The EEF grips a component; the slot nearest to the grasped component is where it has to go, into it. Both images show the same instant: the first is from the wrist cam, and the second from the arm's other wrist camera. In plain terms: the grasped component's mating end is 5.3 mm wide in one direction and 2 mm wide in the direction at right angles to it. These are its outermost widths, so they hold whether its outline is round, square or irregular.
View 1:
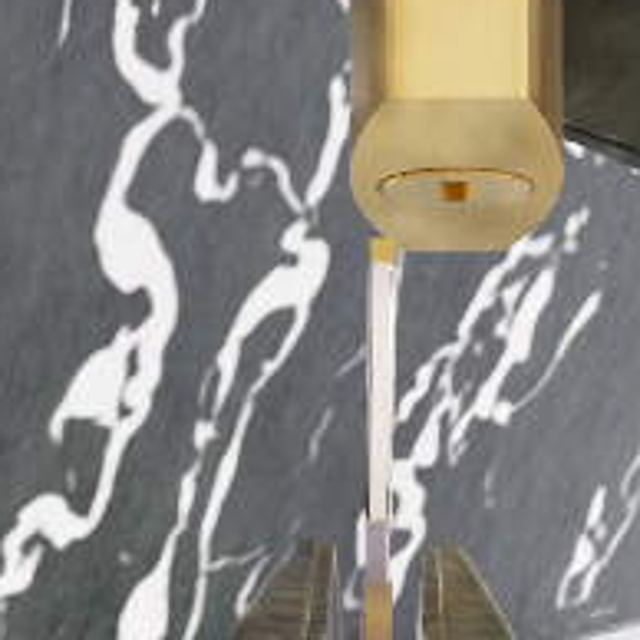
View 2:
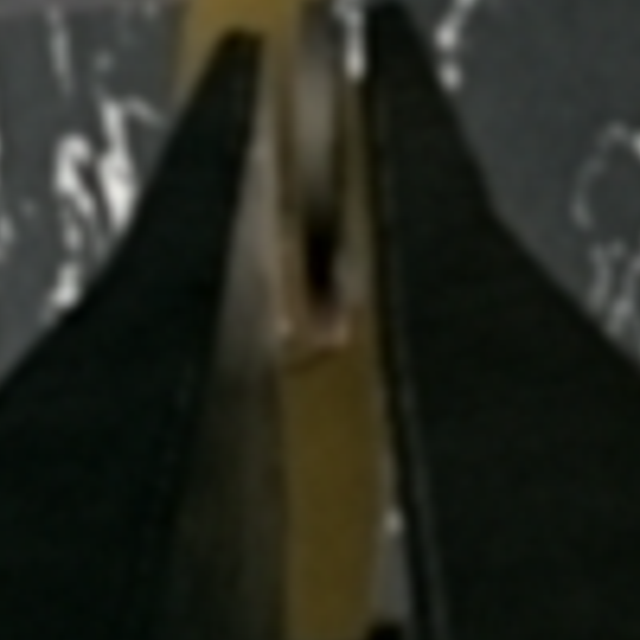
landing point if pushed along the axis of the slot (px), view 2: (350, 281)
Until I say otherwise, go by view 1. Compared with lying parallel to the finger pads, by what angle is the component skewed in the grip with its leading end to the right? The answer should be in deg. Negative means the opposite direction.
0.7
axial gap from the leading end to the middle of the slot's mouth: 3.6 mm
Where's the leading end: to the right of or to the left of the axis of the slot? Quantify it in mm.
5.4 mm left
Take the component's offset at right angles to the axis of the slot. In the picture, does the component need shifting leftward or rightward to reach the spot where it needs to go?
It needs shifting rightward.
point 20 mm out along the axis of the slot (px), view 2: (253, 281)
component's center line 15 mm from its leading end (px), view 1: (379, 441)
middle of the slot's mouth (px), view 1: (455, 191)
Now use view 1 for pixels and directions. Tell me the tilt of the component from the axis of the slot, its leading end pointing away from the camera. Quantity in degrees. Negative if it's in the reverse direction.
-9.3
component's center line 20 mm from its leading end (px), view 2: (333, 219)
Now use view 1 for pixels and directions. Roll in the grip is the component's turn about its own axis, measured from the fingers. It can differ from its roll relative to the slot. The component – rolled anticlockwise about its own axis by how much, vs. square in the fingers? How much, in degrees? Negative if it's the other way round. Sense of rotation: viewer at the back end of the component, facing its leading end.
1.1
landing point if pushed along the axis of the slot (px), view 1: (382, 190)
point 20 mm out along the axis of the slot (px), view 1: (454, 459)
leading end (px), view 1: (382, 239)
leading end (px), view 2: (348, 280)
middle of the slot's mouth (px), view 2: (276, 287)
